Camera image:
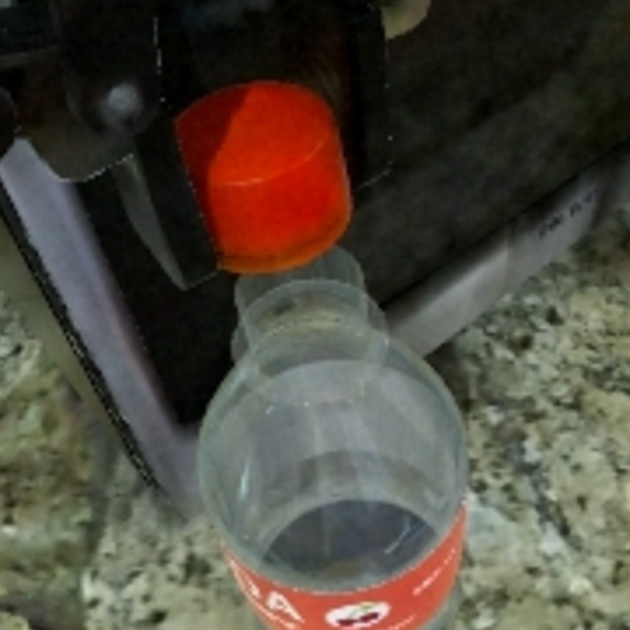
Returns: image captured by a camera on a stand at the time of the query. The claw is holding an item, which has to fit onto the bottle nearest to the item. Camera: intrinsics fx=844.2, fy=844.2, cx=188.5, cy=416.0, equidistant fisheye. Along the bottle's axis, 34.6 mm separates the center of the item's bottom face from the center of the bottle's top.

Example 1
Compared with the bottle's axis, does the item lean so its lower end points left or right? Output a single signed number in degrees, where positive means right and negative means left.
1
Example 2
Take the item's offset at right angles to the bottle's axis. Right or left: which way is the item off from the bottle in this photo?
It's off to the left.
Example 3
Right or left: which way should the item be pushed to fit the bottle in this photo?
It should be pushed to the right.
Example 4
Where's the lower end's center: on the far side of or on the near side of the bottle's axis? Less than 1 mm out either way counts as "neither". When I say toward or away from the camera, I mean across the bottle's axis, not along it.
far side
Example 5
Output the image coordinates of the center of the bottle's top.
[309, 336]
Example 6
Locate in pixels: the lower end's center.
[268, 213]
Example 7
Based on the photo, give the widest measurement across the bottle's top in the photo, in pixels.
157 px
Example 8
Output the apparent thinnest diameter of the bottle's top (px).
122 px
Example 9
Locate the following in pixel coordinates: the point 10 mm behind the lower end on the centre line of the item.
[257, 171]
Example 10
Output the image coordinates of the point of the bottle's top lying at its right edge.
[386, 320]
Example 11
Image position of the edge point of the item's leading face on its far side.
[257, 163]
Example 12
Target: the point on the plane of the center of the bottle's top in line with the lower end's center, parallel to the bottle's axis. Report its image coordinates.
[295, 331]
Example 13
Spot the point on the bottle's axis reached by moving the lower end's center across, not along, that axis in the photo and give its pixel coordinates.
[285, 218]
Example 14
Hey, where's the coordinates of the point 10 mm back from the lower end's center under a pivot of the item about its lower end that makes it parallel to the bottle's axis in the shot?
[258, 172]
